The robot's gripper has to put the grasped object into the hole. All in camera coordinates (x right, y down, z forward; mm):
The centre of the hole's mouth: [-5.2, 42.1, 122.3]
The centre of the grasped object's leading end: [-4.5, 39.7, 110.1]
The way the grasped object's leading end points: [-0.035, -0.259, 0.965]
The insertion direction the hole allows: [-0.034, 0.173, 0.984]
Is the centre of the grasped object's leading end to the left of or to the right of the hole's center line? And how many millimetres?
Right, 0.3 mm
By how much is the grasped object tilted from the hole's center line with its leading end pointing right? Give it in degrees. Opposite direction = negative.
-0.2
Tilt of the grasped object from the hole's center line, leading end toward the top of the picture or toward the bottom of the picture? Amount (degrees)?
Up, 24.9°
